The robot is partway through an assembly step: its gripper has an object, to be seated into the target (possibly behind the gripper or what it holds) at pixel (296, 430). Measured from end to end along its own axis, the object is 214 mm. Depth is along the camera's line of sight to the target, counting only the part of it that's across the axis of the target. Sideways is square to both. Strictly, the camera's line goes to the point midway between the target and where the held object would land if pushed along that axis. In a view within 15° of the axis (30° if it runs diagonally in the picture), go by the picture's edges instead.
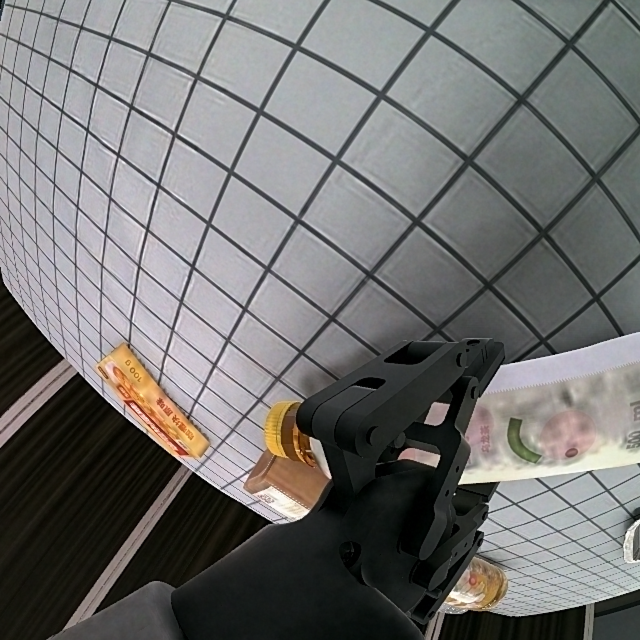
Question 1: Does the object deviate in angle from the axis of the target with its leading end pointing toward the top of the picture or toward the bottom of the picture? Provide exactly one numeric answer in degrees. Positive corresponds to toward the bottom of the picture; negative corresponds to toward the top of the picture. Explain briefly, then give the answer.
Leading end at (296, 434)
50 mm back along its center line: (370, 434)
If it were straight, that would be at (371, 442)
The difference has a component of 8.0 px toward the top of the picture
At about 1.74 px/mm, that's 8.0 / 1.74 = 4.6 mm
Its tail end leans asin(4.6 / 50) = 5° that way, so its leading end points toward the bottom of the picture
Final answer: 5

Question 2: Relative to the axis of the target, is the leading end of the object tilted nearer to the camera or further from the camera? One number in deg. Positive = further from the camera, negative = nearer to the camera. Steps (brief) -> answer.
If it were straight, the object would be seen about 59° from end-on
It's seen about 55° from end-on
Its tail end leans 59 - 55 = 4° nearer to the camera, so its leading end points further from the camera
Final answer: 4

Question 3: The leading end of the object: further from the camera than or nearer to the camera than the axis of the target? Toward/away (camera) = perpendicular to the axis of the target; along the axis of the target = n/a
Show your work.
Leading end at (296, 434), target at (296, 430)
Gap along the axis ≈ 6.7 mm
Pushed straight in, it lands at (287, 433)
Its miss has a component of 8.6 px nearer to the camera
Scale that way ≈ 0.79 px/mm
Offset = 8.6 / 0.79 = 10.9 mm
Final answer: nearer
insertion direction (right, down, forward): [-0.89, 0.06, 0.46]
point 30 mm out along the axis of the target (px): (337, 434)
